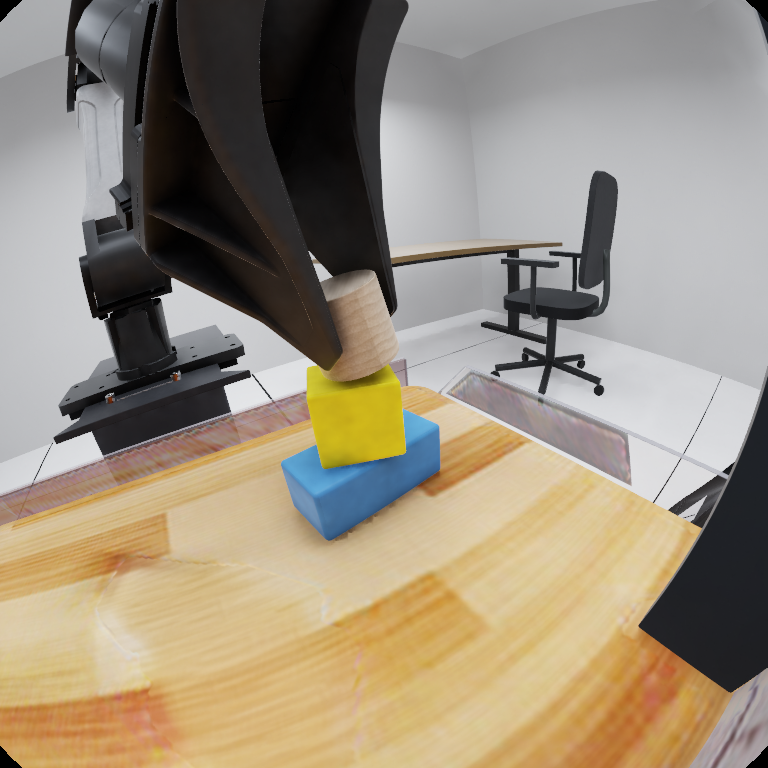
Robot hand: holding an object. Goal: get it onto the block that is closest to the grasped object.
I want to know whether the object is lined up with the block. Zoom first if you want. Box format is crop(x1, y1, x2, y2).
crop(240, 200, 480, 440)
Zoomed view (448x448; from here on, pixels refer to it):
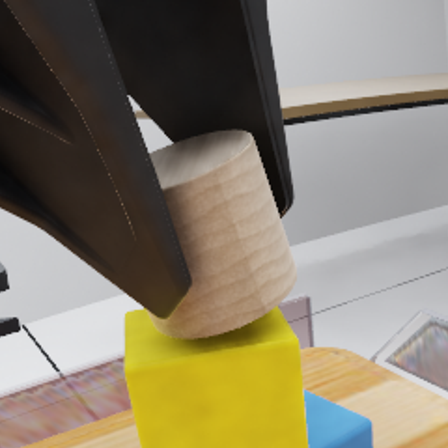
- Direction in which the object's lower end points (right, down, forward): [0.30, 0.80, 0.51]
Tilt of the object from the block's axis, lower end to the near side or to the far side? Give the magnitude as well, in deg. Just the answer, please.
Far side, 6.4 degrees
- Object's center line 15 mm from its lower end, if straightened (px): (214, 221)
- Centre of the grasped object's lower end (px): (224, 294)
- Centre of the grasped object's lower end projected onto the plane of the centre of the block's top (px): (227, 319)
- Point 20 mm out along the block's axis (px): (189, 227)
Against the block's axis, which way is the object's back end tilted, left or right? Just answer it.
Left
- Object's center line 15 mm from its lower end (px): (198, 228)
